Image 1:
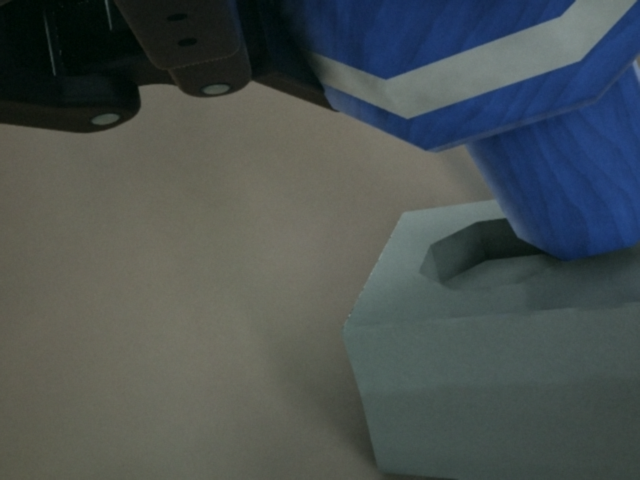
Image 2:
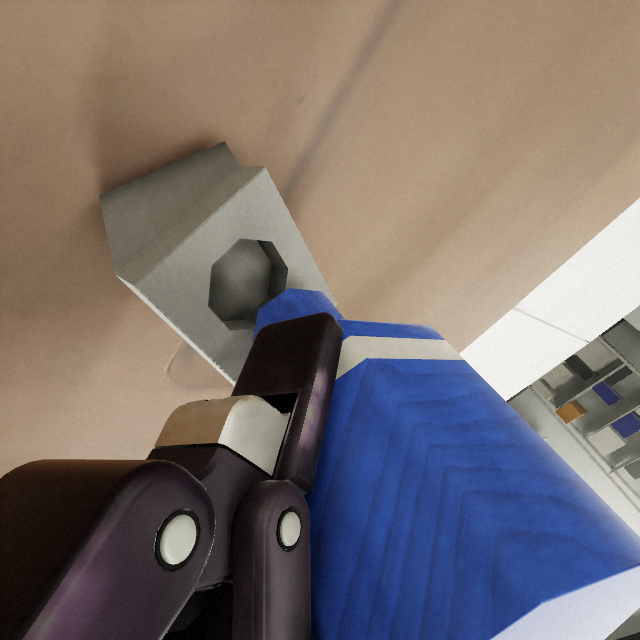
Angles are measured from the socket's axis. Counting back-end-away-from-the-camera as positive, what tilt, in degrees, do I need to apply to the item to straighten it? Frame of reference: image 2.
17.6 degrees

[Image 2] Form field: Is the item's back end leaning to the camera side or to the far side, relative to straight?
The back end leans 17.6° to the camera side.

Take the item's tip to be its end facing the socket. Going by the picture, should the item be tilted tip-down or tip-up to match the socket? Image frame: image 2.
tip-down

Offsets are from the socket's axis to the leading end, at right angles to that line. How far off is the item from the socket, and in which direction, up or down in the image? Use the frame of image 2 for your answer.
7.9 mm down

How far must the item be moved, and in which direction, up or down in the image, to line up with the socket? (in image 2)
7.9 mm up

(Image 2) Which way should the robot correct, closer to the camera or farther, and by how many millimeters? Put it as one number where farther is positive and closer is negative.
-21.6 mm

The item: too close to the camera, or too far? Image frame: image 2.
Too far
